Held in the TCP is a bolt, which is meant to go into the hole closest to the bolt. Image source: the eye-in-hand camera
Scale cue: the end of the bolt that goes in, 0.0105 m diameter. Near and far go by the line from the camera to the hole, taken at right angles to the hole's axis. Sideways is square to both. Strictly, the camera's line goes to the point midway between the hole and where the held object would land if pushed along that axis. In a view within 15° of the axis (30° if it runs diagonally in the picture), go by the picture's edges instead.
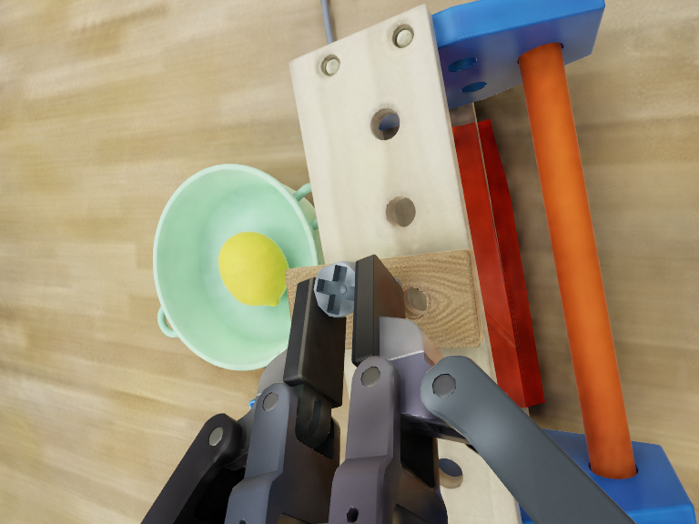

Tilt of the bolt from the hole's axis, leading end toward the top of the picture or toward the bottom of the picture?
down
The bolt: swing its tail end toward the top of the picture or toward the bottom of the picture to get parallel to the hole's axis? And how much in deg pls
down, 6 deg
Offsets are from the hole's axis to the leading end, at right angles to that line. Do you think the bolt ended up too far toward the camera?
No
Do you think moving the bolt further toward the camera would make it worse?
No
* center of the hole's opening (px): (411, 303)
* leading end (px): (392, 286)
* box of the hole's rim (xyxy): [397, 288, 426, 318]
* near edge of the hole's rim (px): (425, 296)
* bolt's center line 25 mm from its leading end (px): (370, 287)
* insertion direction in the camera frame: [0.42, -0.08, 0.91]
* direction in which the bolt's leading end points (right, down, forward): [0.43, 0.03, 0.90]
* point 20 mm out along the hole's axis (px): (396, 311)
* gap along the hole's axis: 3.5 mm
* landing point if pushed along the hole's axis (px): (395, 285)
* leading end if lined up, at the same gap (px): (409, 304)
